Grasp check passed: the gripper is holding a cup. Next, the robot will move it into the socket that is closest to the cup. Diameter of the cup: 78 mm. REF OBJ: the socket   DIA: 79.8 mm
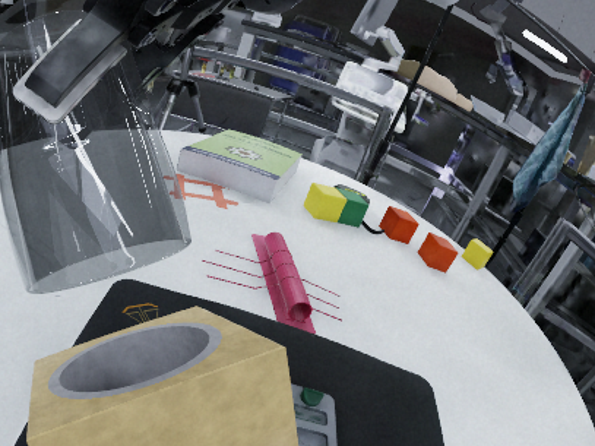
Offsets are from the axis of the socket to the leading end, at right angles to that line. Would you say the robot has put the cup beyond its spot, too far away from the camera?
No
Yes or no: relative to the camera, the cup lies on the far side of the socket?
No
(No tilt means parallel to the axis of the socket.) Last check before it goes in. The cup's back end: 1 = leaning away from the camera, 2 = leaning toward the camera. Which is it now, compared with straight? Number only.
2
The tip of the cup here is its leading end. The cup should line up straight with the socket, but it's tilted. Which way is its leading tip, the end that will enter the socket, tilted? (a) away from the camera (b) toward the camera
a
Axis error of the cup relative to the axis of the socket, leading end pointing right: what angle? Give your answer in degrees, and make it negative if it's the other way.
0
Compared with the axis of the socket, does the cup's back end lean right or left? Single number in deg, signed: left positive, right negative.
0
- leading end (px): (108, 263)
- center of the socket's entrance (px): (132, 354)
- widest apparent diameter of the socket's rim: 157 px
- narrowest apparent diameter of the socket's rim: 49 px
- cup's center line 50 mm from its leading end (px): (79, 156)
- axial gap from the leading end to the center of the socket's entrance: 49 mm
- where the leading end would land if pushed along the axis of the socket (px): (136, 362)
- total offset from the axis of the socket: 13 mm
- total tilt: 4°
